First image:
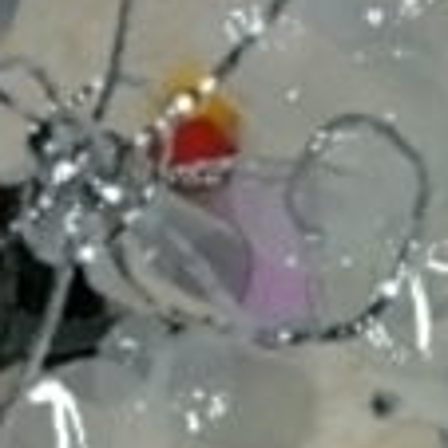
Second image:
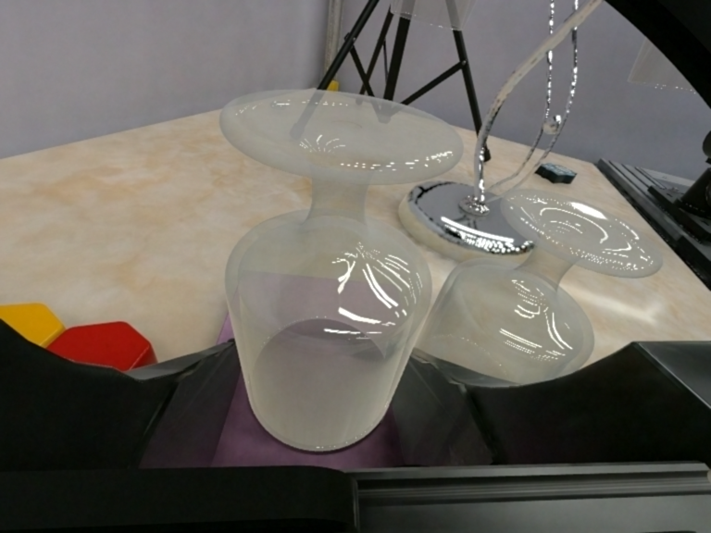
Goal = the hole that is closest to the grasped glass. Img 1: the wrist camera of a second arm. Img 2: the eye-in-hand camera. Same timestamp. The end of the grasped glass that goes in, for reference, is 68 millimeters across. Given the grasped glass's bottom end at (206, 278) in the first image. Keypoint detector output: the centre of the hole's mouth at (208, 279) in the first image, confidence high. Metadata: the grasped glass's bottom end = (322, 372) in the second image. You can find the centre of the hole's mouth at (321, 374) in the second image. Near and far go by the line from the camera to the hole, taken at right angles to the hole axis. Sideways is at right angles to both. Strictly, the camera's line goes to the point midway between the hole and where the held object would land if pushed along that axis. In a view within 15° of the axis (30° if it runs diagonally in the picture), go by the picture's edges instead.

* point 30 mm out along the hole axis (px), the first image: (174, 263)
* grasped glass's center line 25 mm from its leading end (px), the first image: (177, 263)
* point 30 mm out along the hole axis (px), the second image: (328, 336)
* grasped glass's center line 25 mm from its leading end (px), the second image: (325, 340)
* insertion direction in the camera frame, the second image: [-0.17, 0.76, 0.63]
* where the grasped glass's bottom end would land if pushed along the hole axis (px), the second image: (322, 374)
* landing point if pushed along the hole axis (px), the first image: (208, 279)
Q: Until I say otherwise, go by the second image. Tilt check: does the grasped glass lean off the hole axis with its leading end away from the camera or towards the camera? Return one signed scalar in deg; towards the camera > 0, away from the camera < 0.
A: -1.2
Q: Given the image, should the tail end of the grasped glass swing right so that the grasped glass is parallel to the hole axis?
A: yes
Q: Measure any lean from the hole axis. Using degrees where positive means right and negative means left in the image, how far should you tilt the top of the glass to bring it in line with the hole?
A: 3.0°
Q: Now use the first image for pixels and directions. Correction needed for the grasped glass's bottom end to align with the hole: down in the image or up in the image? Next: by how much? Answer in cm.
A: 0.02 cm up
